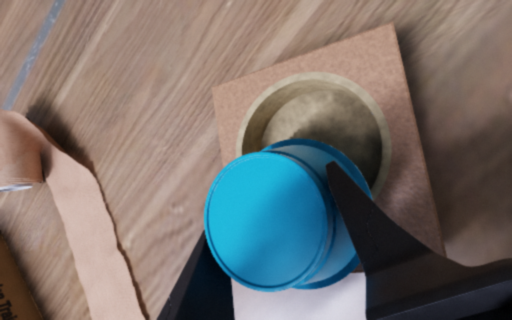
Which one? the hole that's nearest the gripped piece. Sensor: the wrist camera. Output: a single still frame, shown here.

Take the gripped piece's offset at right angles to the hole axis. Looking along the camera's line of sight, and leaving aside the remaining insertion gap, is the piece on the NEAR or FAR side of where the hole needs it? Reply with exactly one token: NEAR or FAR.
FAR
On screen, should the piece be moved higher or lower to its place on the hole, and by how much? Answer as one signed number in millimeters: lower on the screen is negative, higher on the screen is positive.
+31.9 mm
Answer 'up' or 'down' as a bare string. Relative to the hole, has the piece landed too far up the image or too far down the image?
down
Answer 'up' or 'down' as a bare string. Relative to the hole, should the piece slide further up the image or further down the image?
up
